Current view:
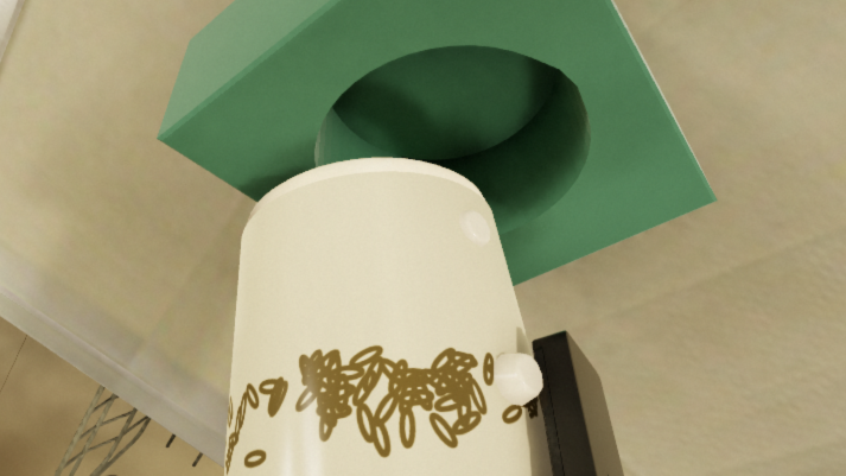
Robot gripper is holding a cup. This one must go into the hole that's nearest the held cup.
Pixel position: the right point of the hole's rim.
[591, 153]
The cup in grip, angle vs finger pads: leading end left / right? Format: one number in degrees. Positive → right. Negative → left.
0.6
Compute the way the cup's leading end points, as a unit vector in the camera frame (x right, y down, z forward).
[-0.13, -0.86, 0.49]
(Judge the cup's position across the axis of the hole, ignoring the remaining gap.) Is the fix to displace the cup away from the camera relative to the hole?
No
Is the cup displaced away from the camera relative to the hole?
Yes
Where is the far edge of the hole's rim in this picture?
[452, 244]
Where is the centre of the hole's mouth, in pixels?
[454, 162]
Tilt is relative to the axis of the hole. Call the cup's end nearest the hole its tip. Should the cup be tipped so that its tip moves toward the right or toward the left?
Its tip should move toward the right.
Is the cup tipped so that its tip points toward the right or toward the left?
Its tip points toward the left.
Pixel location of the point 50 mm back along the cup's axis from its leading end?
[389, 426]
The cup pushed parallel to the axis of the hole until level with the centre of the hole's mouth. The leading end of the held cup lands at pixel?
[369, 203]
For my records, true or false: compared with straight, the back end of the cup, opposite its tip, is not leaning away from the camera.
False
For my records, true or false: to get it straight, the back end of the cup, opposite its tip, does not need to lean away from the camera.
True
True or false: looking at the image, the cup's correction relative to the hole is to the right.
True
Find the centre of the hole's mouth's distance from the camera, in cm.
14.0 cm
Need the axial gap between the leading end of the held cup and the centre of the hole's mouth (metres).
0.0062 m
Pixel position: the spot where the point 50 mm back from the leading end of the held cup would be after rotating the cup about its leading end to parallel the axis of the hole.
[369, 417]
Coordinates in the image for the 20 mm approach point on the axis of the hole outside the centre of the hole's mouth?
[462, 226]
